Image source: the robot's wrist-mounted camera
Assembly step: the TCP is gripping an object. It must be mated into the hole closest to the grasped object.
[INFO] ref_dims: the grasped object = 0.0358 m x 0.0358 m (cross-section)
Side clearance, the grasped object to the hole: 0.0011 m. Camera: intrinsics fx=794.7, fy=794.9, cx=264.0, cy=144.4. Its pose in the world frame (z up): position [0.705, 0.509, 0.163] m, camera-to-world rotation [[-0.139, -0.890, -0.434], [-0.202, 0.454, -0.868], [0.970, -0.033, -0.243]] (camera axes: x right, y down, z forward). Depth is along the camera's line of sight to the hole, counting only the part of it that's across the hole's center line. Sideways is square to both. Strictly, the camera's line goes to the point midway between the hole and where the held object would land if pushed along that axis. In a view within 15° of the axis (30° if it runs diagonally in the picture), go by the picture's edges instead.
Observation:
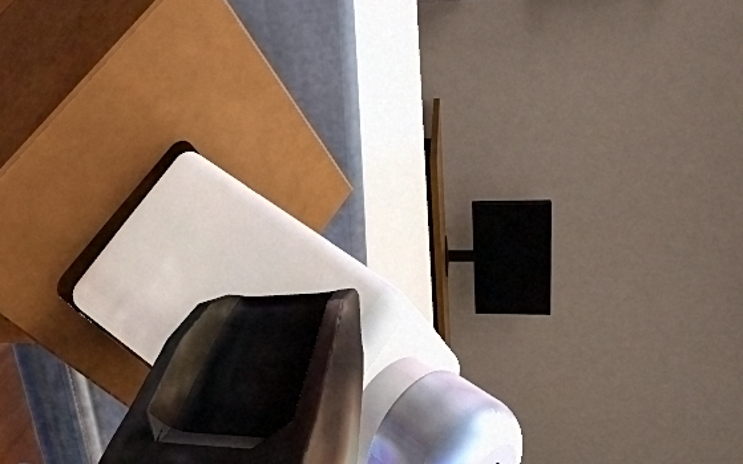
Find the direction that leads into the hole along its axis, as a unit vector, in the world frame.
[0.00, -0.60, -0.80]

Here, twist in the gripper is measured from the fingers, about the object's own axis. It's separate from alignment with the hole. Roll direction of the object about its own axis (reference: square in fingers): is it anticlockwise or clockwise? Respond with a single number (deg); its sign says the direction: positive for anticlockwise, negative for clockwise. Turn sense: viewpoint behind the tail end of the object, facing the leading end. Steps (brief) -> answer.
Across its leading end, its midline runs from (121, 331) to (229, 191)
Square in the fingers, that would run from (115, 326) to (234, 196)
So it's rolled about 6° anticlockwise
So: 6

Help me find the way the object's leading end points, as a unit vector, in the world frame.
[0.04, -0.63, -0.78]

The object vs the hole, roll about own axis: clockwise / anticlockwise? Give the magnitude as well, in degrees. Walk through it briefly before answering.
Across its leading end, its midline runs from (121, 331) to (229, 191)
Matched to the hole, that would run from (117, 328) to (232, 194)
So it's rolled about 4° anticlockwise
So: anticlockwise, 4 deg

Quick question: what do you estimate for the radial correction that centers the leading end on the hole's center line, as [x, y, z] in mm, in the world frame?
[-0.7, 0.4, -0.3]

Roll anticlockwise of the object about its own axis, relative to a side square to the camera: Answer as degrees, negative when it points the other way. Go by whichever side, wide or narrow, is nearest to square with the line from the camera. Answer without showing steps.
-2

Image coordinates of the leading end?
(176, 259)

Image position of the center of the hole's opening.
(172, 262)

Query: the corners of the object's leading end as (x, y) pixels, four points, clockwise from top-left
(182, 144), (270, 233), (171, 364), (62, 292)

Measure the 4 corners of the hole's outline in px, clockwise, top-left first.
(182, 133), (271, 239), (163, 380), (49, 290)

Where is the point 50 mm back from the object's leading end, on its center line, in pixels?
(353, 388)

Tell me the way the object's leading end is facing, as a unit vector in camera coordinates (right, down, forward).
[-0.63, -0.30, 0.72]

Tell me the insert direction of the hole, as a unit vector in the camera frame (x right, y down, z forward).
[-0.65, -0.25, 0.72]

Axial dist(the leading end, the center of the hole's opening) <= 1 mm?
yes

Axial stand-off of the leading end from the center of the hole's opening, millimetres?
1.0 mm

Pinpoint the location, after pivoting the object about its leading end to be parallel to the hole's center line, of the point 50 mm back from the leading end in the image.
(360, 372)

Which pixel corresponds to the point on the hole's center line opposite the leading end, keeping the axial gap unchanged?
(175, 263)
